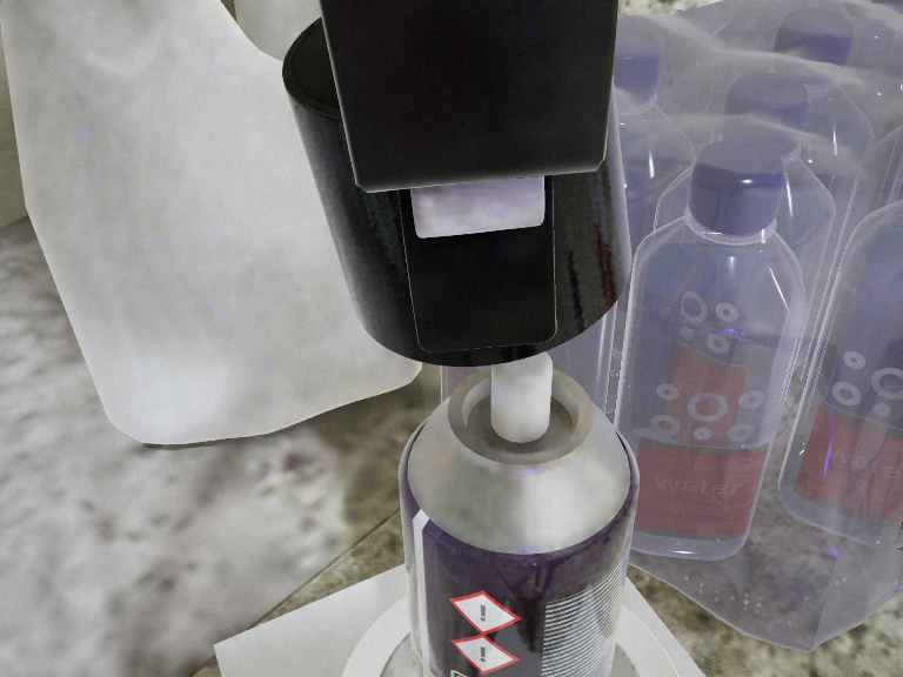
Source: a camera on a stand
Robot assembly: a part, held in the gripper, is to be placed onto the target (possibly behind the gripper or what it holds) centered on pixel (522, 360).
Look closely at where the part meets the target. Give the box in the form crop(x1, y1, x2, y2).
crop(280, 60, 670, 450)
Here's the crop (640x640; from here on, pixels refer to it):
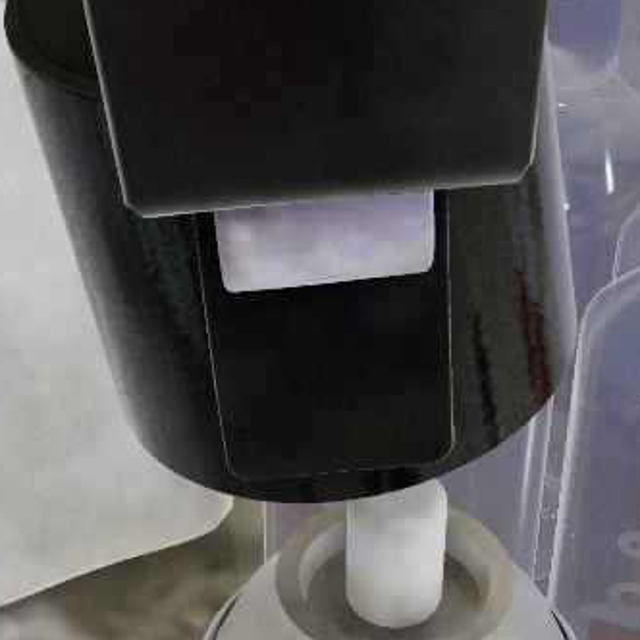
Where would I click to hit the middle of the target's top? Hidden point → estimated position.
(397, 492)
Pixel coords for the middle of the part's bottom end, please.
(344, 344)
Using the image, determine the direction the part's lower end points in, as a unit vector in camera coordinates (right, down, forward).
[0.19, 0.74, 0.65]
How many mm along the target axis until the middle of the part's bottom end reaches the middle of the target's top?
20.2 mm
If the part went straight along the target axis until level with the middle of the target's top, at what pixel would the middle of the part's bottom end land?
(343, 478)
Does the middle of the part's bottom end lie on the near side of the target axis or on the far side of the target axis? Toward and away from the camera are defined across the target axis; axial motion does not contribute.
far side
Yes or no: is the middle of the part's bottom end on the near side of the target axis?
no
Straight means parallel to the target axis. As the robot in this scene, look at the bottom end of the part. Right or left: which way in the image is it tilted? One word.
right
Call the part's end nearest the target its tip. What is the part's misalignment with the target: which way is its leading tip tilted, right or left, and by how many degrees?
Right, 10 degrees
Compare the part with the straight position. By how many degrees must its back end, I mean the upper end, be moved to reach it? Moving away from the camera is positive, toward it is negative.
+2°
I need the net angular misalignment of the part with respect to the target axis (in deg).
10
